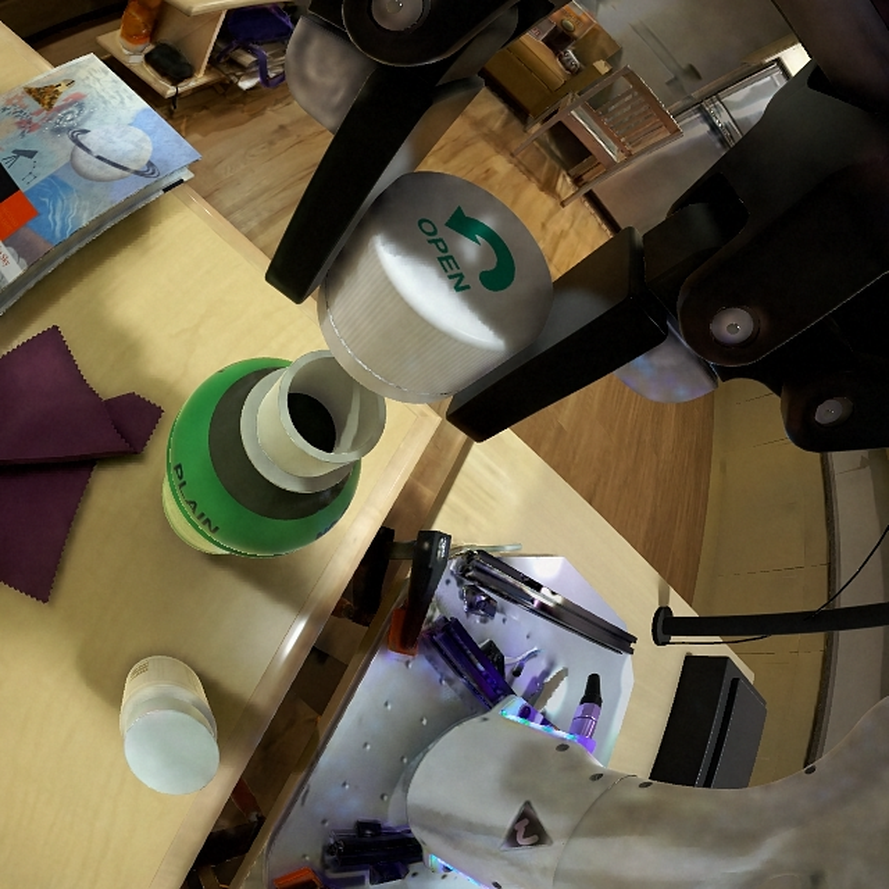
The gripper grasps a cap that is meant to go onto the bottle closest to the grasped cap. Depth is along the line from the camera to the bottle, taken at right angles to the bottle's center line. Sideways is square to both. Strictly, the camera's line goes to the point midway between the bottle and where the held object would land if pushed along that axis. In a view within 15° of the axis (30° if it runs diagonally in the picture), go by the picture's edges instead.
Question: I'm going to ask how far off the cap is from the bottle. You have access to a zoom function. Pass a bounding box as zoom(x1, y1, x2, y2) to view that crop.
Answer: zoom(250, 140, 650, 540)
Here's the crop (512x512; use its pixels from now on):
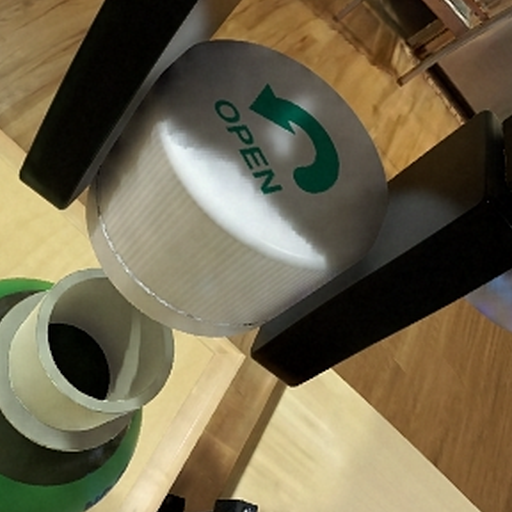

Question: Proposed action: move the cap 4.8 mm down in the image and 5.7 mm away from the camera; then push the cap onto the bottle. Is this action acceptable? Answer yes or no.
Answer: No. That move goes the wrong way. Tilt the cap's rear end 4 degrees down in the image and 3 degrees away from the camera, pivoting on its leading end. Move the cap 4.8 mm down in the image and 5.7 mm toward the camera. Then guide it straight on.

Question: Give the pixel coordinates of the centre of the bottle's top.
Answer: [109, 337]

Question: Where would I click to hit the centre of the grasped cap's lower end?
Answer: [198, 227]

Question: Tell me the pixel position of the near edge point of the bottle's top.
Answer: [54, 384]

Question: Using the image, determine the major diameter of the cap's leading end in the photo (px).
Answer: 230 px

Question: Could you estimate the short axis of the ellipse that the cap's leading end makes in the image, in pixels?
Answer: 180 px

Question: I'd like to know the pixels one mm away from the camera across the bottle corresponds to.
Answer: 5.3

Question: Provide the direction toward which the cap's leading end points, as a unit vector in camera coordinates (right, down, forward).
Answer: [-0.52, 0.23, 0.82]

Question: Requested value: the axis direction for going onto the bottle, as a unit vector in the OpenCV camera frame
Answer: [-0.60, 0.21, 0.78]

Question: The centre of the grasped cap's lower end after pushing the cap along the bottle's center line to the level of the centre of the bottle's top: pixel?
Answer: [114, 297]

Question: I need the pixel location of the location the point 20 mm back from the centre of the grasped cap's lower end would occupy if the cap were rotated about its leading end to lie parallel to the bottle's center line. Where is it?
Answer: [298, 149]
